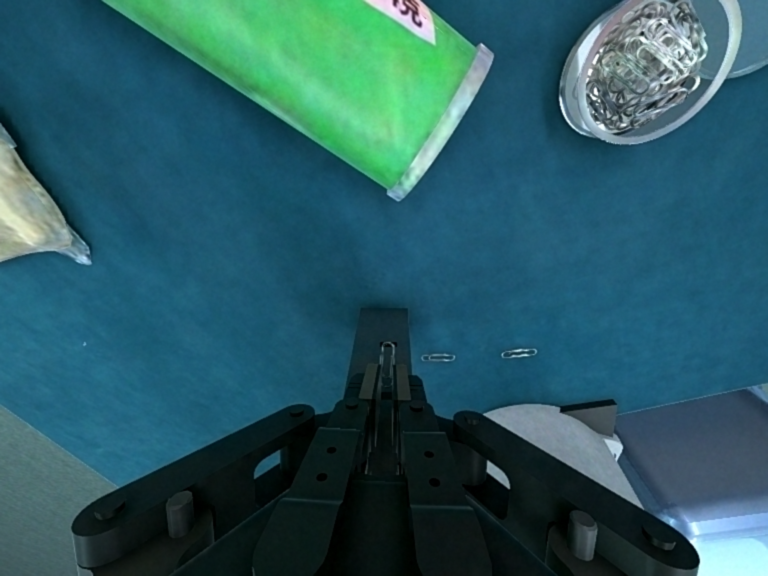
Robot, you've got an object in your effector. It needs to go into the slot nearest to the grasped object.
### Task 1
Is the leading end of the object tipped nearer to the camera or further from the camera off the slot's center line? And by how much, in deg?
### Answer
Nearer, 6°

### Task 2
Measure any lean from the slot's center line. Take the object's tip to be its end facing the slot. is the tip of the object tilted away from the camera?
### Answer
no

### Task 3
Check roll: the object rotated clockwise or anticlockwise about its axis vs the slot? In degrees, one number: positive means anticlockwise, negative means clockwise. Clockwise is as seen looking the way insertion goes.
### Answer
-7

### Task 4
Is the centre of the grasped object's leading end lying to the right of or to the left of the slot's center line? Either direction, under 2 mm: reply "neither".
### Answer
neither

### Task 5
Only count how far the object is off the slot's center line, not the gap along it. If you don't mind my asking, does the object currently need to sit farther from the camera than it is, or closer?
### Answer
closer

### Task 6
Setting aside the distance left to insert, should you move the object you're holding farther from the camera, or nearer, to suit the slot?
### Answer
Nearer

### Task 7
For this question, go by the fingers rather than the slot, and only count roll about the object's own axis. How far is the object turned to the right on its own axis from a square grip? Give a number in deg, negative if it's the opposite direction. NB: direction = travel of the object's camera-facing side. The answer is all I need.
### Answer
-6

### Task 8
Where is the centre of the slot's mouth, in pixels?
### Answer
x=386, y=395

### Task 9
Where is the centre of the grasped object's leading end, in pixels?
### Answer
x=386, y=387

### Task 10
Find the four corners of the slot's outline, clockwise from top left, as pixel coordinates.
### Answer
x=375, y=391, x=397, y=392, x=397, y=400, x=375, y=399

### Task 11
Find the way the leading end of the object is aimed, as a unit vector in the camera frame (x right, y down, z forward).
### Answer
[-0.01, 0.92, 0.39]

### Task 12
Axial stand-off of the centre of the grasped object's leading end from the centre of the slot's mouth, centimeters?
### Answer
0.41 cm

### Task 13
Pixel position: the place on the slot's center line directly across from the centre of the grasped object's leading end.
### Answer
x=386, y=390

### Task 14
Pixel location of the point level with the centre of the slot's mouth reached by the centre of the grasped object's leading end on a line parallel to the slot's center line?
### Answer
x=386, y=393

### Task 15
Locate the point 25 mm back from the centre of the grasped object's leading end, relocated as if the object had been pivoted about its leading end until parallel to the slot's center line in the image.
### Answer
x=386, y=350

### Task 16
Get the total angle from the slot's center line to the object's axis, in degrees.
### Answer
6°
